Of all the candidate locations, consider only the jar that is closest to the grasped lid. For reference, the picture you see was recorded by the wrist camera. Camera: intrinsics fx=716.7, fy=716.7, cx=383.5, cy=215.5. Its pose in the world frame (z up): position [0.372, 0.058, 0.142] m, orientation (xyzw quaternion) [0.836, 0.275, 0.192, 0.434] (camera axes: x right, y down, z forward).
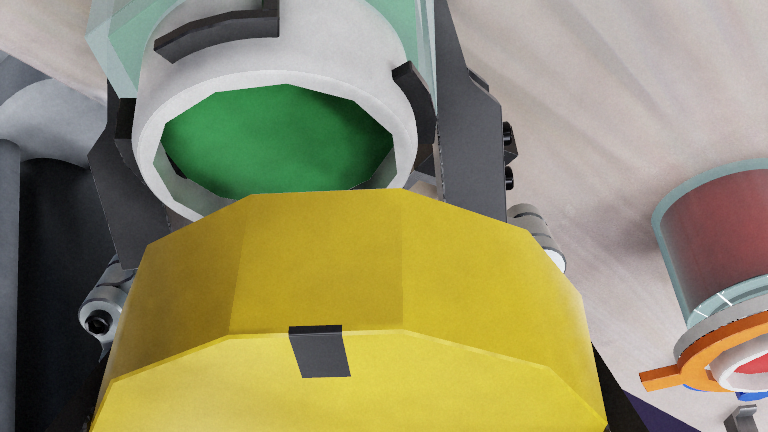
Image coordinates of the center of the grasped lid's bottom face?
[353, 332]
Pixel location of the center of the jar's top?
[278, 168]
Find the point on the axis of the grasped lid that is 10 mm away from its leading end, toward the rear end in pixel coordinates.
[351, 399]
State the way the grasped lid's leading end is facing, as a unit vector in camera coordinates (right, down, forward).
[0.00, -0.77, 0.64]
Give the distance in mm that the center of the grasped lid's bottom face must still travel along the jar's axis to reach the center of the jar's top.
29.5 mm
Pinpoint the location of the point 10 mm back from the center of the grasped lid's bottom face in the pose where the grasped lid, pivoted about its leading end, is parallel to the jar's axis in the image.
[358, 401]
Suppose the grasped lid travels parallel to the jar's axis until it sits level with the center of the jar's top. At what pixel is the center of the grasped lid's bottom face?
[343, 167]
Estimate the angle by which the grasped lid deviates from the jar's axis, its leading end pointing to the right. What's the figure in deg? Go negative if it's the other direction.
5
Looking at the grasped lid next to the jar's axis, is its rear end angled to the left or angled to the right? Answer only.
Left
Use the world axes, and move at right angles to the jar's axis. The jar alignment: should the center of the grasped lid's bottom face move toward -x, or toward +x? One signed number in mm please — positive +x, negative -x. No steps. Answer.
-8.5
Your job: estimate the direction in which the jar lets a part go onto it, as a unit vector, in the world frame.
[0.00, 0.00, -1.00]
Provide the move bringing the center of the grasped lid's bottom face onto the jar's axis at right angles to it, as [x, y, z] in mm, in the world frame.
[-8.5, -6.0, 0.0]
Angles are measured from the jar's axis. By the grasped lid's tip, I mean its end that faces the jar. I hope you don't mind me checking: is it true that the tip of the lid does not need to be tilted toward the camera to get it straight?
No
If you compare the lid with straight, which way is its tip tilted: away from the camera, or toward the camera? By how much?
Away from the camera, 6 degrees
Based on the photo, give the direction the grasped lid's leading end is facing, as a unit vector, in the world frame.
[0.13, -0.03, -0.99]
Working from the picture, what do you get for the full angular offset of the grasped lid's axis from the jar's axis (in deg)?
8°
